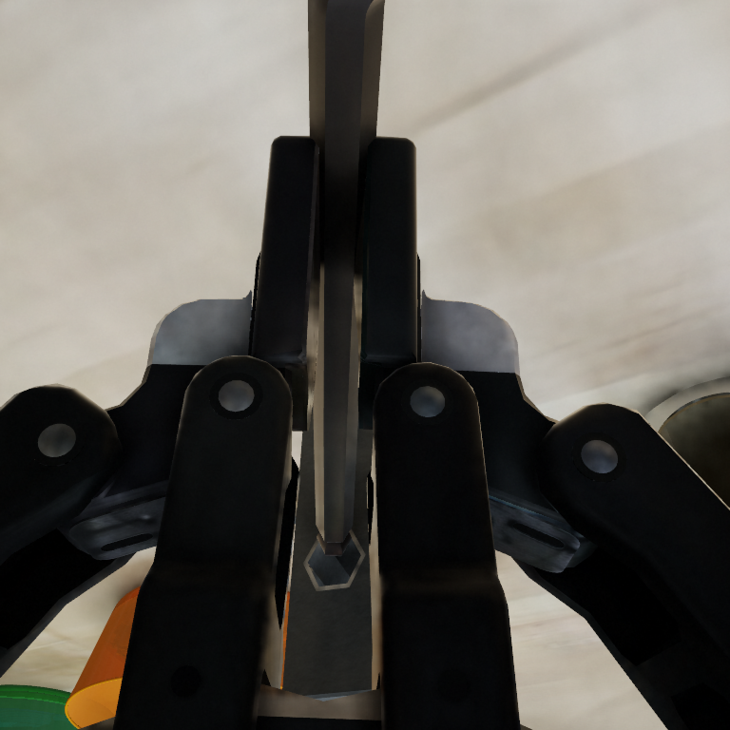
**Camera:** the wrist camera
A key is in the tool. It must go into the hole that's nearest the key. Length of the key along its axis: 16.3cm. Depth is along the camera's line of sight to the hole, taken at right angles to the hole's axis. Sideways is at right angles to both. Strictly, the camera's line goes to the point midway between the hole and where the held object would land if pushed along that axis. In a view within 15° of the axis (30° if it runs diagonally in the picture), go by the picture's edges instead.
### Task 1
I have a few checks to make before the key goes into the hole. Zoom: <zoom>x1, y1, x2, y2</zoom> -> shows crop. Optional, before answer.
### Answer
<zoom>230, 480, 410, 660</zoom>
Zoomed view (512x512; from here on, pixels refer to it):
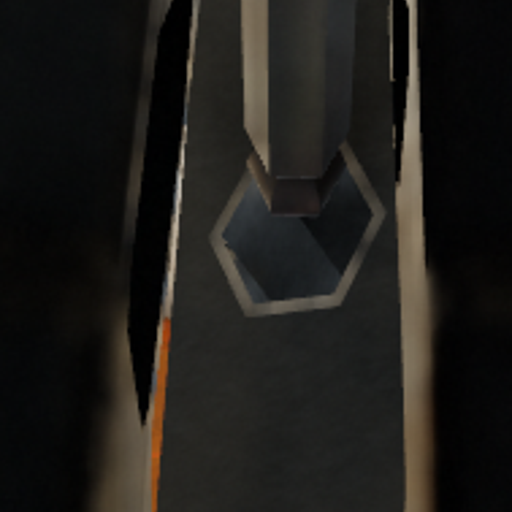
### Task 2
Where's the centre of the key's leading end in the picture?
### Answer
(296, 184)
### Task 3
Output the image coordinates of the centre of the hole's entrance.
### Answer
(296, 226)
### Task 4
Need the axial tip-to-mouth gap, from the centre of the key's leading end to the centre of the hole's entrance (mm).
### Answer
1
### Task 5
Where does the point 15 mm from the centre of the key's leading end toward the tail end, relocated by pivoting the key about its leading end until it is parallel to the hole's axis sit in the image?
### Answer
(240, 103)
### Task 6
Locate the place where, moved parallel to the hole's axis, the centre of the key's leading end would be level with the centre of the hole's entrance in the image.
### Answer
(300, 190)
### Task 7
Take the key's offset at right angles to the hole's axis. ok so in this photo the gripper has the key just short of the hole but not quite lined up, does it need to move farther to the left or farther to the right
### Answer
farther to the left
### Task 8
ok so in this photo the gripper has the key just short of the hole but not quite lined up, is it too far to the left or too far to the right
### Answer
too far to the right
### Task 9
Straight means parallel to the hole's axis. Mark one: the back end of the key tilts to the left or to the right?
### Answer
right
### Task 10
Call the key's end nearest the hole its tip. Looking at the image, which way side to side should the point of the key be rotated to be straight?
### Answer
Right
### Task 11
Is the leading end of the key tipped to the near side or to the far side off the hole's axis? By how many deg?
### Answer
13 deg to the far side
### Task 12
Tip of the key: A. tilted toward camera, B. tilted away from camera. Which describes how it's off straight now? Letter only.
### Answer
B
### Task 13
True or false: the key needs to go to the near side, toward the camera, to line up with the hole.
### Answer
True
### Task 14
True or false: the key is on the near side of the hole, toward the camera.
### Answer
False
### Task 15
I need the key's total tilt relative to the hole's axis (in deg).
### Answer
20
